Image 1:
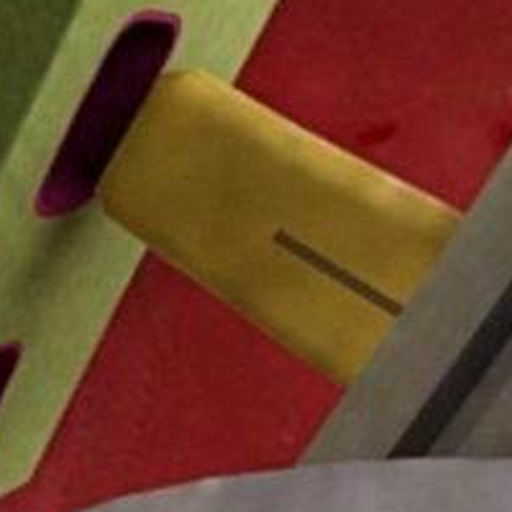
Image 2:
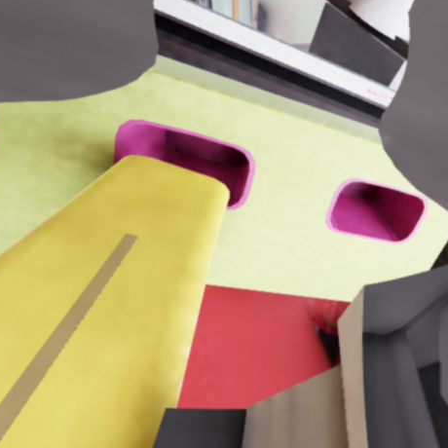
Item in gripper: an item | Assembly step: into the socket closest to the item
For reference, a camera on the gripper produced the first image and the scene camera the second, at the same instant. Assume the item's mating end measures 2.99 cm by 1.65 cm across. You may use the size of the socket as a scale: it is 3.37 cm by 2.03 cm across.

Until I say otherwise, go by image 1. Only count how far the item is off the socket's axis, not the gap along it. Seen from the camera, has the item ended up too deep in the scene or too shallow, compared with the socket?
Too deep
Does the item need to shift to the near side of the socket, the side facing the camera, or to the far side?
near
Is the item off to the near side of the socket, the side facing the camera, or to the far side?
far
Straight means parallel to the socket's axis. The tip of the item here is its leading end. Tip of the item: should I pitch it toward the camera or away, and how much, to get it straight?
Away, 12°
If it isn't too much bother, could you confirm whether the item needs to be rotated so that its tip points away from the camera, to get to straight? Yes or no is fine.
Yes
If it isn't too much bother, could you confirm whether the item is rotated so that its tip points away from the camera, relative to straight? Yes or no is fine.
No
